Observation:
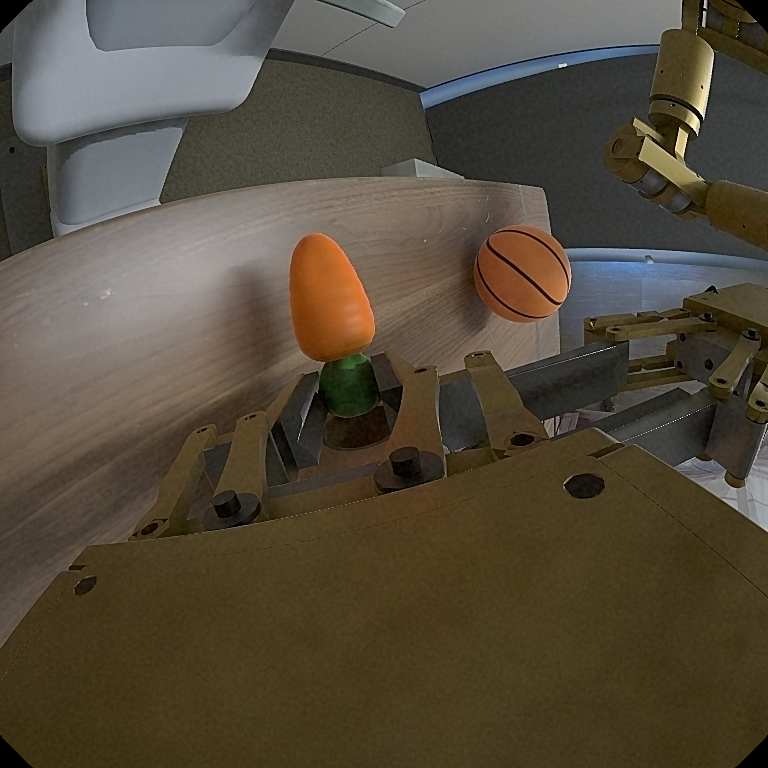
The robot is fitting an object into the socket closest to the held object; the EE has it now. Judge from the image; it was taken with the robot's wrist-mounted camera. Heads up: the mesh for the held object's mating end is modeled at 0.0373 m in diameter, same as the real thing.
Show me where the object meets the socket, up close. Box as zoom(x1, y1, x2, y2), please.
zoom(220, 130, 600, 510)
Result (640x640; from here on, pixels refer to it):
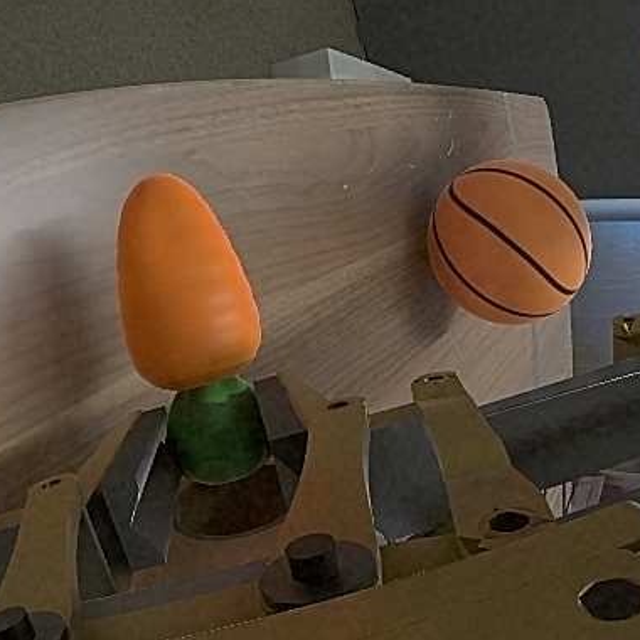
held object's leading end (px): (232, 478)
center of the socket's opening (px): (239, 497)
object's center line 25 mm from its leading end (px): (210, 399)
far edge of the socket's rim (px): (231, 468)
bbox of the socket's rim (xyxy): [176, 464, 303, 535]
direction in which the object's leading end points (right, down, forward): [0.24, 0.95, 0.18]
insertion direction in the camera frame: [0.21, 0.89, 0.40]
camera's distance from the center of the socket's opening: 18.0 cm
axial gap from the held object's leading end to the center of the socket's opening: 3 mm
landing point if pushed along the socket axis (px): (234, 486)
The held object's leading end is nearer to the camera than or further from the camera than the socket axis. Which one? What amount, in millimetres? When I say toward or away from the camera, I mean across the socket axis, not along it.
7 mm further
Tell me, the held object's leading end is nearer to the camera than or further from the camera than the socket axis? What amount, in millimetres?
7 mm further
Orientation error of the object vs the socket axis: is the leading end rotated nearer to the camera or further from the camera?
nearer
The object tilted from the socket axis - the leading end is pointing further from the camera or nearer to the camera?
nearer
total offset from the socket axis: 7 mm
